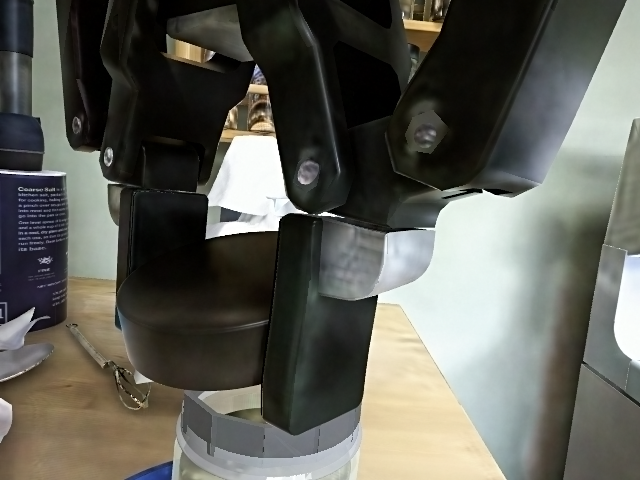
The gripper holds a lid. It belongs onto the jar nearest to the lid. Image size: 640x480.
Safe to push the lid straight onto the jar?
Not yet. Tilt the lid's tail end 10 degrees right and 11 degrees away from the camera, pivoting on its leading end. Move the lid 8.9 mm right and 7.9 mm away from the camera. Then slide it straight on.
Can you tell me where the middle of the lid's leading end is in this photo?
x=243, y=319
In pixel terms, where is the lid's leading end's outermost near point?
x=236, y=392
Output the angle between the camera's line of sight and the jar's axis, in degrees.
64 degrees
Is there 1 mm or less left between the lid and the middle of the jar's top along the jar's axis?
no
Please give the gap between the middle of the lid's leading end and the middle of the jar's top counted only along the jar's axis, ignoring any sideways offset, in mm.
17.9 mm
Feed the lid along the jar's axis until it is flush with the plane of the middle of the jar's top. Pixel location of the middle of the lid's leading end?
x=238, y=391
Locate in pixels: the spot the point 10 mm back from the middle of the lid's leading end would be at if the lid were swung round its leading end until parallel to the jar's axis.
x=245, y=277
